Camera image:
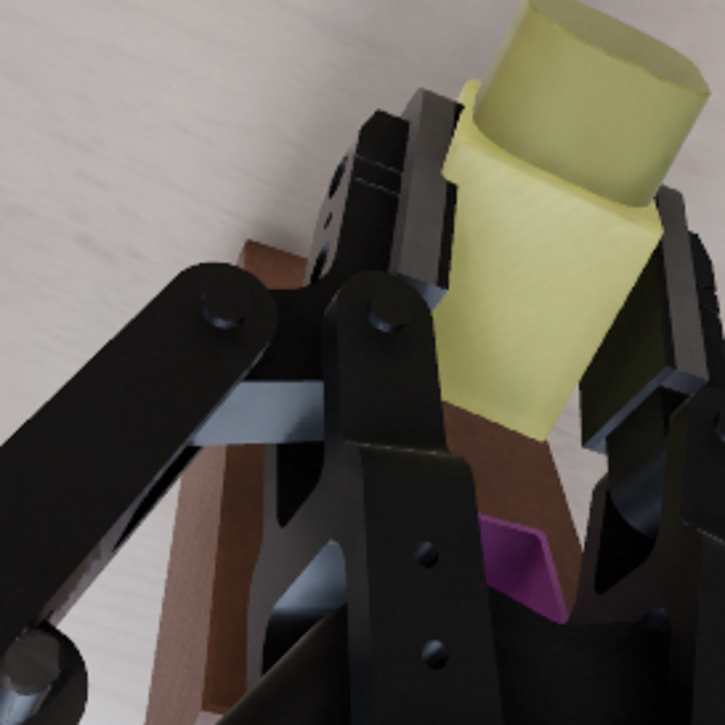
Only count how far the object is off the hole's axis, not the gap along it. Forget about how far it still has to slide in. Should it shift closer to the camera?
No

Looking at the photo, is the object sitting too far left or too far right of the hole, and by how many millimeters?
Too far left, 20 mm

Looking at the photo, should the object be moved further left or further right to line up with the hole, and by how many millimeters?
Further right, 20 mm

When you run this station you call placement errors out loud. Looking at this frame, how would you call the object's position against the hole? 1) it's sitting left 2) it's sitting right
1

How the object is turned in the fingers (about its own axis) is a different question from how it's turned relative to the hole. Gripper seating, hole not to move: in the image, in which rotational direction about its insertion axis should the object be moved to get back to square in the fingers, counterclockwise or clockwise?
Counterclockwise

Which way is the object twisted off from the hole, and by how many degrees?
Clockwise, 11°

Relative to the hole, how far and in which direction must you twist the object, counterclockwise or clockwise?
Twist it 11° counterclockwise.

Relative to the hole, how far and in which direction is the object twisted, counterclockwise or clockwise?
It's twisted 11° clockwise.
